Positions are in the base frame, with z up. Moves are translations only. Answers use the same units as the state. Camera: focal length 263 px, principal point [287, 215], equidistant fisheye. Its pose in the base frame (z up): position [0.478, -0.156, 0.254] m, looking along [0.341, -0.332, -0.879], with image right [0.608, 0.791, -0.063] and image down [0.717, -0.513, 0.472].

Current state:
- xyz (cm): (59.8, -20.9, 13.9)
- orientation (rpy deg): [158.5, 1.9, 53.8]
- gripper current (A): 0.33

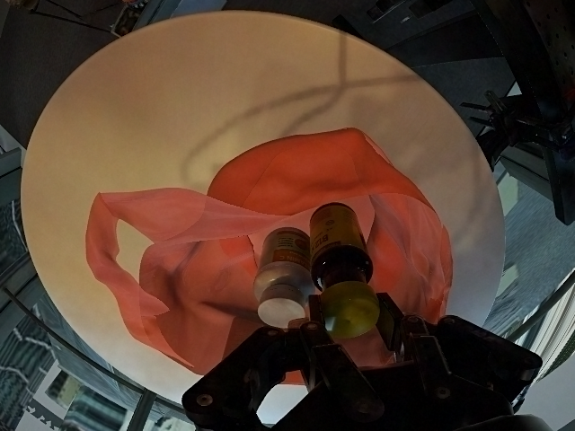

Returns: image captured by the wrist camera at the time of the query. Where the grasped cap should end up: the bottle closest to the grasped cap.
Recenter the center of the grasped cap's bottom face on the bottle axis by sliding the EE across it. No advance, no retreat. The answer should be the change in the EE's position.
(0.7, -0.3, 0.0)

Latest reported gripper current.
0.33 A
